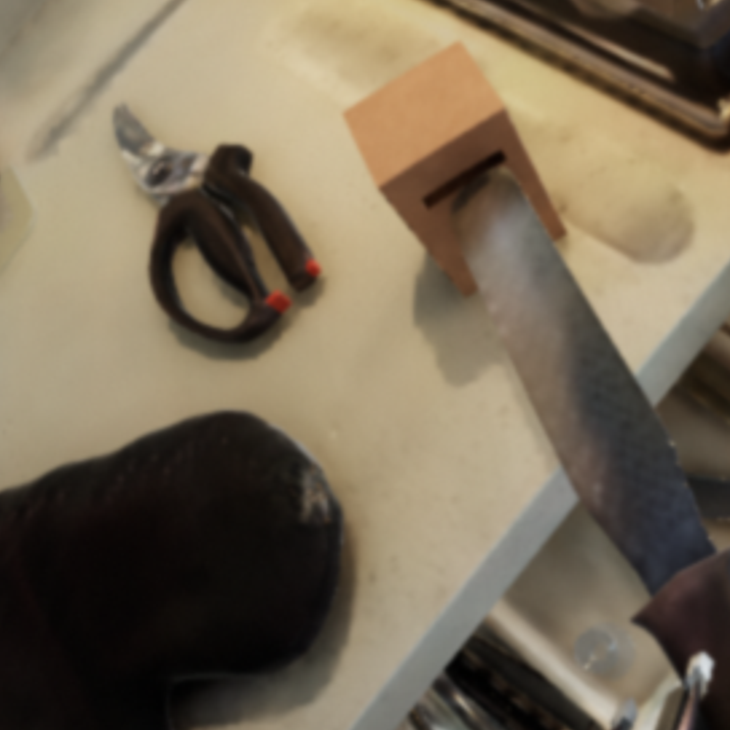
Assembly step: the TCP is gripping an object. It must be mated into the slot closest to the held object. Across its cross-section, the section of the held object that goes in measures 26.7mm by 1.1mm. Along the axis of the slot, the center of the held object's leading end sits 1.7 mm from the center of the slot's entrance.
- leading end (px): [471, 182]
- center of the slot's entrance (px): [463, 178]
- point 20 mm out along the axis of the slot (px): [487, 218]
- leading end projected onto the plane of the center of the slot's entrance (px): [469, 178]
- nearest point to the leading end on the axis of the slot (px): [465, 182]
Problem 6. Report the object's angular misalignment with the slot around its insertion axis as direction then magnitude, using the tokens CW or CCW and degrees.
CCW 13
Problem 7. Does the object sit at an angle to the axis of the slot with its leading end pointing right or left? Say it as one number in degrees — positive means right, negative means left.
2
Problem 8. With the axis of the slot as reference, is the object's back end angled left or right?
left
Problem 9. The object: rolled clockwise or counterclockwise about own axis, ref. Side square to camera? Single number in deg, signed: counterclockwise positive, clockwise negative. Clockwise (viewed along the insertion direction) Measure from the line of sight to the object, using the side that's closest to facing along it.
16
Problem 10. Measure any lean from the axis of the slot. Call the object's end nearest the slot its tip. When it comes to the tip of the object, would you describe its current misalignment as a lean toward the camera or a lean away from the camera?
Away
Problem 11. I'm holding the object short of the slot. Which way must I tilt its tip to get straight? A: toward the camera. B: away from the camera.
A
